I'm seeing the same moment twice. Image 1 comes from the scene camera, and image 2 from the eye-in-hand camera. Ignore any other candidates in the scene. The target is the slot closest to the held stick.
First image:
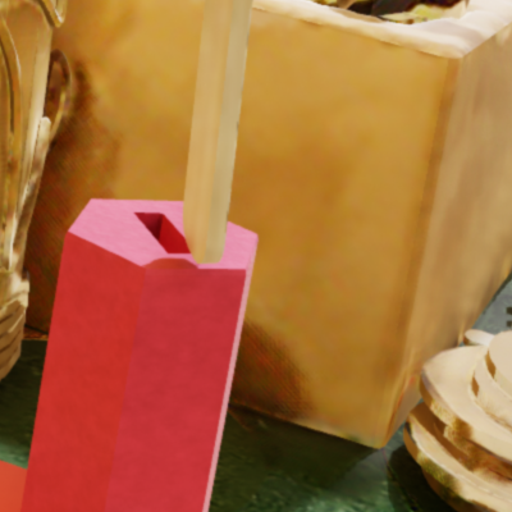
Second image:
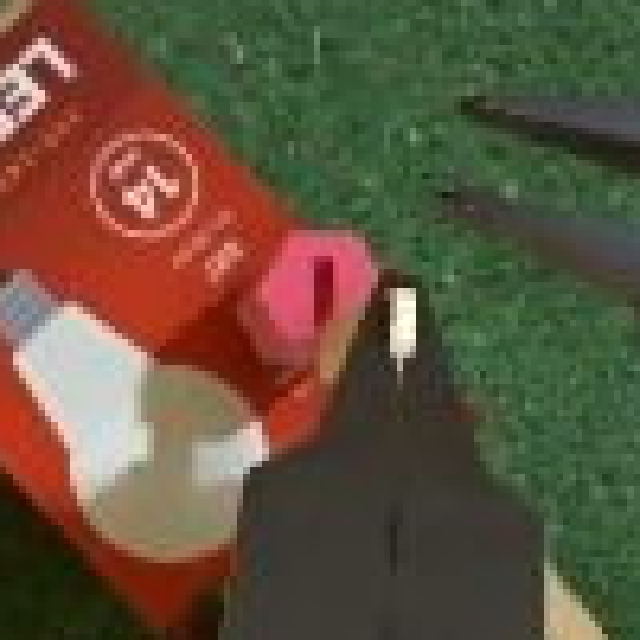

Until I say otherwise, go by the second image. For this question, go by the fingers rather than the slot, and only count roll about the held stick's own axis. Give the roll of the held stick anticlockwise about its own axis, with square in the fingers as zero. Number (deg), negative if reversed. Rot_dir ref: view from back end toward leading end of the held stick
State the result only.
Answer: 3
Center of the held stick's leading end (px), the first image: (200, 253)
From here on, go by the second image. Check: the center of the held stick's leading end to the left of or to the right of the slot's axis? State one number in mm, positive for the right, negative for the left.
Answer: 0
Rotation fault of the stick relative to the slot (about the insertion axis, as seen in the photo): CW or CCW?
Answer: CW
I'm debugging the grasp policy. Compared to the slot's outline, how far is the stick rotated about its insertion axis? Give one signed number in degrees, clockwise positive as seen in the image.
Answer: 7°
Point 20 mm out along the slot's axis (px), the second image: (342, 280)
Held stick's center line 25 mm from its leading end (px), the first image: (226, 22)
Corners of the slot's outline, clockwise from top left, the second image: (312, 257), (333, 257), (334, 326), (313, 326)
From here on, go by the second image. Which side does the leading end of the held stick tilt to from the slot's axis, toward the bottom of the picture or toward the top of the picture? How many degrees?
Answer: Up, 3°
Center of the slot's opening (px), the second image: (323, 291)
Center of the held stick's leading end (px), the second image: (326, 350)
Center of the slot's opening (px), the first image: (165, 232)
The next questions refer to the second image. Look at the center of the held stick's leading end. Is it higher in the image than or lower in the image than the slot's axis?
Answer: Lower
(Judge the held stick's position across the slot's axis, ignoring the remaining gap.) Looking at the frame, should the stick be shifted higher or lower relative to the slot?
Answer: Higher
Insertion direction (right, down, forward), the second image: [-0.05, 0.01, 1.00]
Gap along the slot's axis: 2 mm
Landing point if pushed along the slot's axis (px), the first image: (197, 269)
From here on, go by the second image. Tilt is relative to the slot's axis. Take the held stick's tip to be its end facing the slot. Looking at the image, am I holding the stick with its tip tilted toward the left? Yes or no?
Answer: No
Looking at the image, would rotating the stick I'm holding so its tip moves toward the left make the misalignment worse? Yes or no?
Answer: No
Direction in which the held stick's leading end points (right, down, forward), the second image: [0.04, -0.04, 1.00]
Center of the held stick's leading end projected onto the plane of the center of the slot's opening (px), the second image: (325, 350)
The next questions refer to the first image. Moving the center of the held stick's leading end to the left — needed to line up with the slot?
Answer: Yes
